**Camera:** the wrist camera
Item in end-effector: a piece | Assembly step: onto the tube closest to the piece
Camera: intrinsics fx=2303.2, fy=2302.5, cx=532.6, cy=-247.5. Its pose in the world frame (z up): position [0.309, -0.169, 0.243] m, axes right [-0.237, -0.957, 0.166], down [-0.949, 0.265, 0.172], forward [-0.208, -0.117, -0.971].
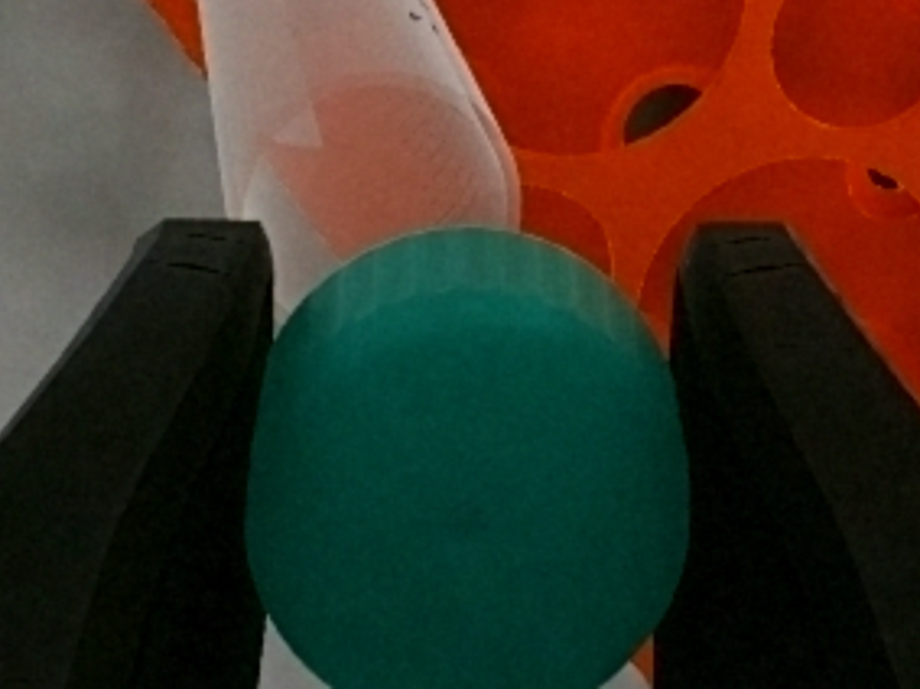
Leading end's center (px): [465, 438]
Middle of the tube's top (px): [376, 213]
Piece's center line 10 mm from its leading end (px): [468, 514]
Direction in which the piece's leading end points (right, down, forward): [-0.04, -0.04, 1.00]
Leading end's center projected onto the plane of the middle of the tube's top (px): [417, 277]
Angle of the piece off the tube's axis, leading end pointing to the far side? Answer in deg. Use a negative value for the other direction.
9
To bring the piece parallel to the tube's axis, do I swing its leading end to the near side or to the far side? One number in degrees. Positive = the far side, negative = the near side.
-9
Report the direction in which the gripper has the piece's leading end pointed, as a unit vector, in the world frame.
[-0.16, -0.09, -0.98]
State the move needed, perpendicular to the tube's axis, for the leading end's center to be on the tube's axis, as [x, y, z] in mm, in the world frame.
[4.4, 1.3, 0.0]
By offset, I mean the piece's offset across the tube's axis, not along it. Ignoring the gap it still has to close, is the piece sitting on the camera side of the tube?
No
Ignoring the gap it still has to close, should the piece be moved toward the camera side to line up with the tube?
Yes
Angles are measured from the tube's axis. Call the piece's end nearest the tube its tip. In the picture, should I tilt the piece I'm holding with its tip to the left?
Yes
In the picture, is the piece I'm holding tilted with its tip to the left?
No
